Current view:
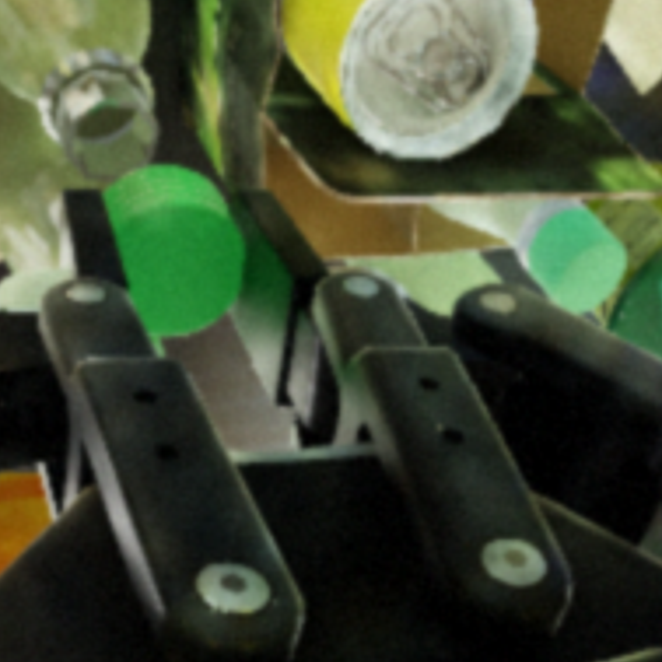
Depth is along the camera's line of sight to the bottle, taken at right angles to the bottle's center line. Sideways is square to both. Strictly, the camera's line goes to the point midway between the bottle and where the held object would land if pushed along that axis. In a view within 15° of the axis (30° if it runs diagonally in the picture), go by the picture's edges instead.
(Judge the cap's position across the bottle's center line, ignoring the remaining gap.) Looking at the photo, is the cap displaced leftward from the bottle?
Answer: No
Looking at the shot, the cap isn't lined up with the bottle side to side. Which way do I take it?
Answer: Left
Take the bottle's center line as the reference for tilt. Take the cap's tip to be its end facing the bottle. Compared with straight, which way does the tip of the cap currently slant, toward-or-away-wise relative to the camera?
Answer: Away from the camera
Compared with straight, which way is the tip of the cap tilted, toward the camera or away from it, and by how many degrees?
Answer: Away from the camera, 9.2°
